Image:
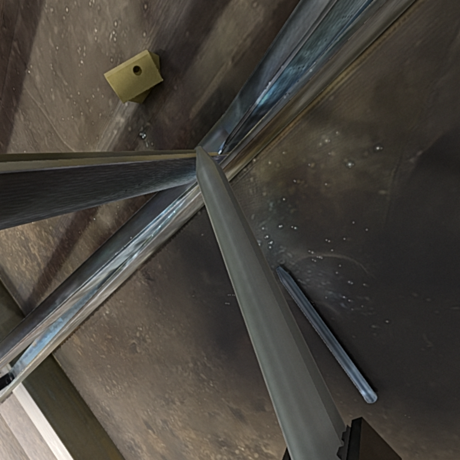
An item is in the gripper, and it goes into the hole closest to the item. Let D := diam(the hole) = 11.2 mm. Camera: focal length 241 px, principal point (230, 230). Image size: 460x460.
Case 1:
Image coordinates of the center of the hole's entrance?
(137, 70)
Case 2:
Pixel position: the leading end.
(199, 148)
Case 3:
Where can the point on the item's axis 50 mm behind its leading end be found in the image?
(215, 189)
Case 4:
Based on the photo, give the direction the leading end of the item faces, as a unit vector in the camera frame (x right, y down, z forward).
[-0.29, -0.72, 0.64]
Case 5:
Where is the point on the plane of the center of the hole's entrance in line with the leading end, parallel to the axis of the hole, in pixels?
(137, 70)
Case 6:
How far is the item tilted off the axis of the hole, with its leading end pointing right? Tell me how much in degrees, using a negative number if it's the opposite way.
+9
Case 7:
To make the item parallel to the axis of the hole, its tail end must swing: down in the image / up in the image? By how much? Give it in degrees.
Up, 1°
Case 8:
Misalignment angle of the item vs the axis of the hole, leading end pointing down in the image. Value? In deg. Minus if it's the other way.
-1
